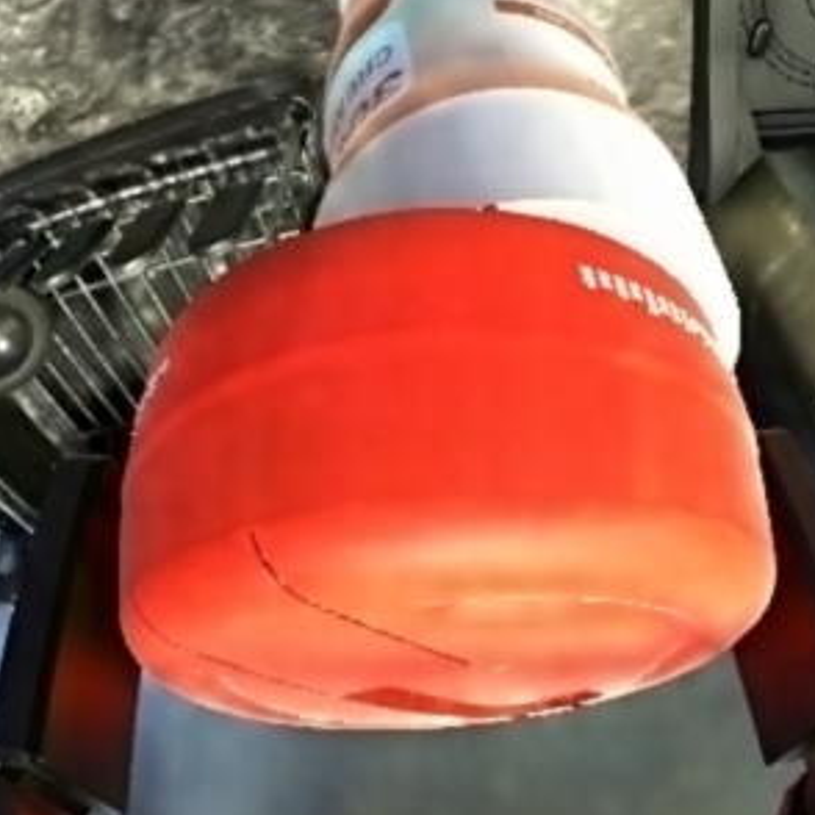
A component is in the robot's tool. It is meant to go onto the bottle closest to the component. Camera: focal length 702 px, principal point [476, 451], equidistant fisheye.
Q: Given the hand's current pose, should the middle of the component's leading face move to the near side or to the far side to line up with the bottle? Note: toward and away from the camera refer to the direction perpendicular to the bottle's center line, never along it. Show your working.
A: Leading end at [433, 434], bottle at [525, 391]
Gap along the axis ≈ 11.8 mm
Pushed straight on, it lands at [427, 366]
Its miss has a component of 38.1 px to the near side
Scale that way ≈ 4.54 px/mm
Offset = 38.1 / 4.54 = 8.4 mm
So: far side

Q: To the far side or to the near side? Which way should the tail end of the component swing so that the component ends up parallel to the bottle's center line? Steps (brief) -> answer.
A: If it were straight, the component would be seen about 53° from end-on
It's seen about 58° from end-on
Its tail end leans 58 - 53 = 5° to the far side, so its leading end points to the near side
So: near side
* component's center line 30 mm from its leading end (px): [452, 663]
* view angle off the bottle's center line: 51 degrees
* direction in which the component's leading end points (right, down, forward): [-0.10, -0.86, 0.50]
